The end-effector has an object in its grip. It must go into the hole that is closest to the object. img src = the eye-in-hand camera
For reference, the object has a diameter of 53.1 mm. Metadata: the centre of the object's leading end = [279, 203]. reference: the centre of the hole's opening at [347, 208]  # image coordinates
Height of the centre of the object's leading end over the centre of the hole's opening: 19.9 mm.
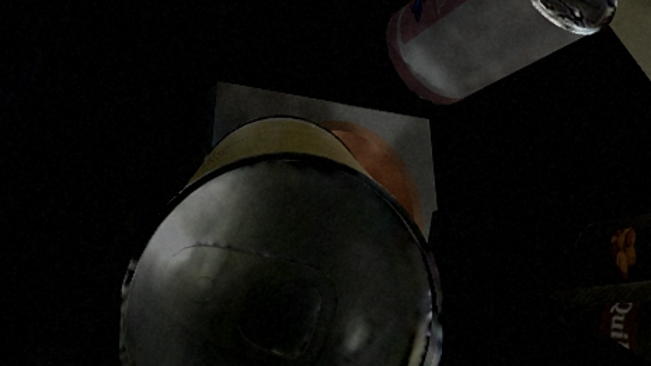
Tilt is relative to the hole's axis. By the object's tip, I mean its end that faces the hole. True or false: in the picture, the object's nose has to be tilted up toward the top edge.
False
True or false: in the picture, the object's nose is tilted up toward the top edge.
True
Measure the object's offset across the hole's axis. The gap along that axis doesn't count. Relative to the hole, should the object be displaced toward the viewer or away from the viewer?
Away from the viewer
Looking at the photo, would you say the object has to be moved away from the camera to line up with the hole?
Yes
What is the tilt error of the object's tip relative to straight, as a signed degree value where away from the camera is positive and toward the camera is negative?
+30°
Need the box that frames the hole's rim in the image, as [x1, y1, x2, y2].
[274, 130, 414, 296]
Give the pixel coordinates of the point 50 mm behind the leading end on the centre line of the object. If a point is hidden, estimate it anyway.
[281, 251]
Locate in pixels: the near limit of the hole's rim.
[279, 238]
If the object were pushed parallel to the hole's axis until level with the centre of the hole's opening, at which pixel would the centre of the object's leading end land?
[255, 214]
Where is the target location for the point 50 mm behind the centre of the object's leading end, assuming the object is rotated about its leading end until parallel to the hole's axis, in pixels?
[362, 163]
